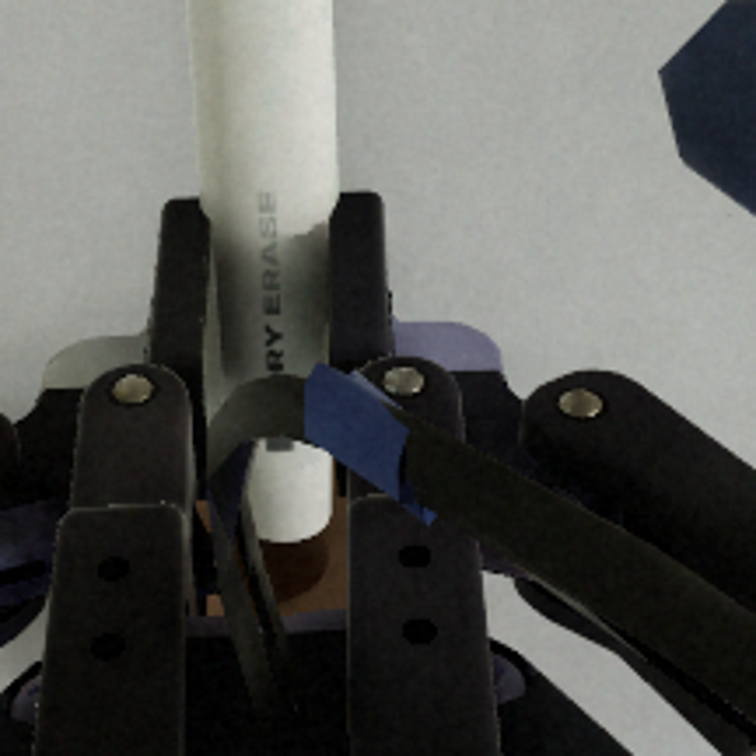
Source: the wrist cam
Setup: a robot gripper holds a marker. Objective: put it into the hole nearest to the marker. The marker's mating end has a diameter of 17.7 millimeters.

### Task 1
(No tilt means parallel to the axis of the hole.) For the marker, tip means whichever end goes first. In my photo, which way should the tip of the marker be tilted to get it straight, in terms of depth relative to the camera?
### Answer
Away from the camera
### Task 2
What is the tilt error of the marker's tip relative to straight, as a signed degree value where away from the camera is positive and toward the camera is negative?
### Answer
-6°
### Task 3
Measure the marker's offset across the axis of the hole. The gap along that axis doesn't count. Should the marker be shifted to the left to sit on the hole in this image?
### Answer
Yes
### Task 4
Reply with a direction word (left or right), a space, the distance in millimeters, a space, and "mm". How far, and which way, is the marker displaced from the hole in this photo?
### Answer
right 3.9 mm
